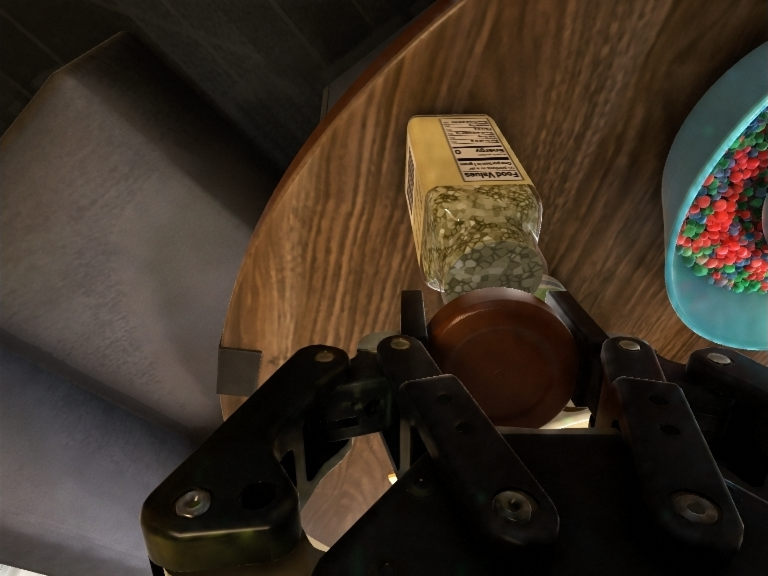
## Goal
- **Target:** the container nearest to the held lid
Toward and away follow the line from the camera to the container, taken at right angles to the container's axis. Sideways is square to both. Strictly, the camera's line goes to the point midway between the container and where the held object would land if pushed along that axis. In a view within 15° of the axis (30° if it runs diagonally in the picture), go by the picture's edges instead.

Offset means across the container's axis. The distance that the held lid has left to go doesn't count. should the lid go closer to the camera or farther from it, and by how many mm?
closer to the camera, 1.5 mm

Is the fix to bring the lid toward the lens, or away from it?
Toward the lens, 1.5 mm.

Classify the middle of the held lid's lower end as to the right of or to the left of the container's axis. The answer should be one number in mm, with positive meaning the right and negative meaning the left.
-7.8

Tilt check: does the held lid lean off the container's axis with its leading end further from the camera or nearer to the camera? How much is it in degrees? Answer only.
Further, 22°
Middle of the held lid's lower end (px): (492, 356)
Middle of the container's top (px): (494, 284)
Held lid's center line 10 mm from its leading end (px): (498, 372)
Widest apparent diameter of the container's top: 111 px
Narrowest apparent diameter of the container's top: 78 px
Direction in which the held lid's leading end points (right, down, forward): [0.04, -0.33, 0.94]
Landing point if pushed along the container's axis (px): (473, 294)
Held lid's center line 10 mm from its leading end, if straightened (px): (501, 382)
